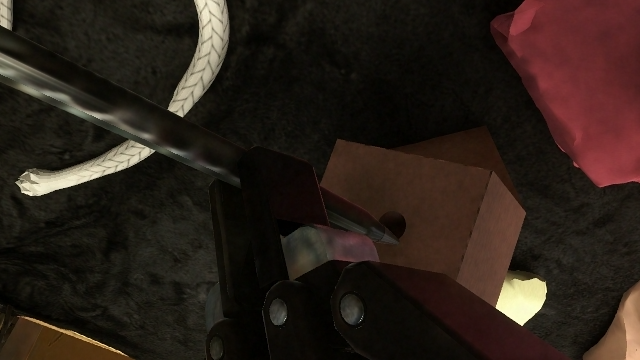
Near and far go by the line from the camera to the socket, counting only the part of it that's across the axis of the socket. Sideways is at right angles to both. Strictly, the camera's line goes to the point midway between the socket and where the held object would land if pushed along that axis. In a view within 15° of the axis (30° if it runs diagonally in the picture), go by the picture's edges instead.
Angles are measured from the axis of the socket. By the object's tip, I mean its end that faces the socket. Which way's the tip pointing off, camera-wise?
Toward the camera.
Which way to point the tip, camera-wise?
Away from the camera.
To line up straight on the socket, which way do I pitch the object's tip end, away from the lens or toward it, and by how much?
Away from the lens, 18°
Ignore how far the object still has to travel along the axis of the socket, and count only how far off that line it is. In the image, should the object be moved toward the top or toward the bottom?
Top
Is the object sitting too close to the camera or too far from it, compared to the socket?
Too close
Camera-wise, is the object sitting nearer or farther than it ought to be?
nearer
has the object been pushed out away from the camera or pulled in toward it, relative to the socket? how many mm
pulled in toward the camera, 13.0 mm
